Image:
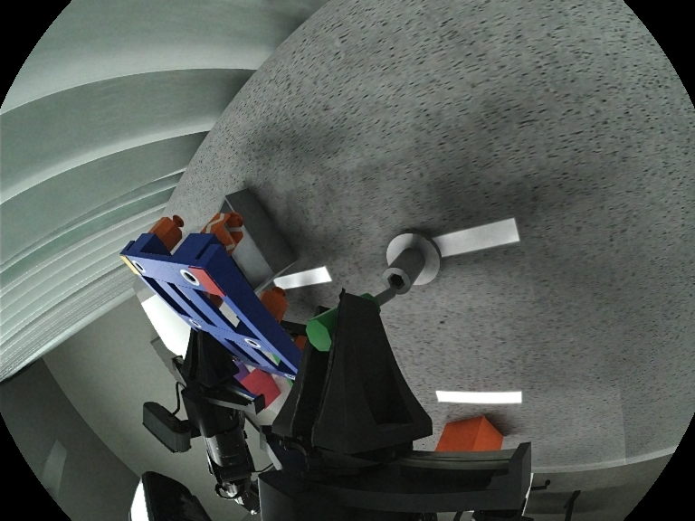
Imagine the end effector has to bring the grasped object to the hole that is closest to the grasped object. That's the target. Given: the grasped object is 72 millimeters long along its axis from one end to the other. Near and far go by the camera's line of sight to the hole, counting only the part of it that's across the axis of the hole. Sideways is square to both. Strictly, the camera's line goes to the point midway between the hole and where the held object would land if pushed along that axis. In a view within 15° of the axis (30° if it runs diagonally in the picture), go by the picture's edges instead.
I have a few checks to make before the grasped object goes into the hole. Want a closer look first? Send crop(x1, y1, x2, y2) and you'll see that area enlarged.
crop(360, 220, 460, 320)
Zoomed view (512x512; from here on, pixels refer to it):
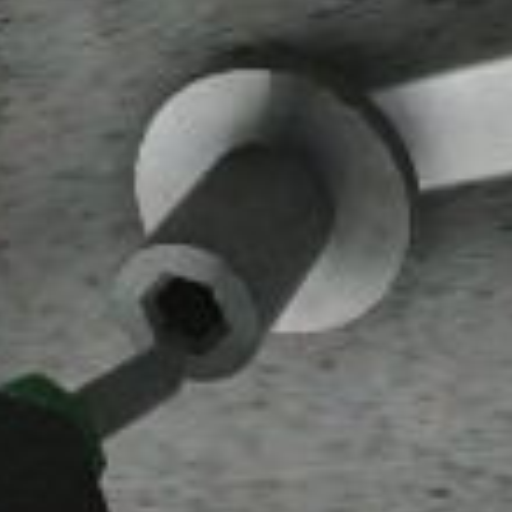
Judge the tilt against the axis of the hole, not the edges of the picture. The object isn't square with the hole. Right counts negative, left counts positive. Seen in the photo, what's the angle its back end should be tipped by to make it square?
-12°
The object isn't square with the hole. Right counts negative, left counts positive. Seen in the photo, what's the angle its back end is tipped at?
12°
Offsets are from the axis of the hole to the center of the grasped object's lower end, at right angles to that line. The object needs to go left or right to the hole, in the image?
Left
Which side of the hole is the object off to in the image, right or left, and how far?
Right, 3.5 mm
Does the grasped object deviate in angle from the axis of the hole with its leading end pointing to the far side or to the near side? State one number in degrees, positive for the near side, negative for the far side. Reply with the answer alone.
-7
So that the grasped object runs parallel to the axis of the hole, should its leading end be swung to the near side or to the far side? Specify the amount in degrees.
near side, 7°
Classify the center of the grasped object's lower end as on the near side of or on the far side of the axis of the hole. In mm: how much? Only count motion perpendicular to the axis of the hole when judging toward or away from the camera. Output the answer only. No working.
near side, 1.8 mm
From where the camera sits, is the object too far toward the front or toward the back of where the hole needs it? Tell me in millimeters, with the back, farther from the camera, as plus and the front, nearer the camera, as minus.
-1.8 mm
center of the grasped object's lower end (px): [183, 358]
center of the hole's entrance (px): [184, 314]
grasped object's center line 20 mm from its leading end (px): [100, 409]
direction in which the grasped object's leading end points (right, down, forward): [0.63, -0.21, 0.75]
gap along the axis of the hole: 9.6 mm
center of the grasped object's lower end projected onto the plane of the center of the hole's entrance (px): [211, 322]
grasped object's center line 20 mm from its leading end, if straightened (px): [116, 445]
